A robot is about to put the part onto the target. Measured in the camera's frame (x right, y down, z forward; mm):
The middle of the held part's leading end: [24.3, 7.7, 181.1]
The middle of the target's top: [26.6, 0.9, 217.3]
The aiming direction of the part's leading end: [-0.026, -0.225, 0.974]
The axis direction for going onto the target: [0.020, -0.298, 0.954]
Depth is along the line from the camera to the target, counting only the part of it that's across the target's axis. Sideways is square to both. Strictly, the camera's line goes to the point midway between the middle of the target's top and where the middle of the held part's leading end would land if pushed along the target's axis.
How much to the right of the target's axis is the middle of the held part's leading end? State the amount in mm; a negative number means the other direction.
0

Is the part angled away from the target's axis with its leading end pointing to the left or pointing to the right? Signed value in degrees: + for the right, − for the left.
-4

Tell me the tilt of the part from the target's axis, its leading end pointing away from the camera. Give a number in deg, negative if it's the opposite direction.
3

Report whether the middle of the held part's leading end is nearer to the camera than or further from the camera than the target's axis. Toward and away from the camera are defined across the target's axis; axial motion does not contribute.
nearer
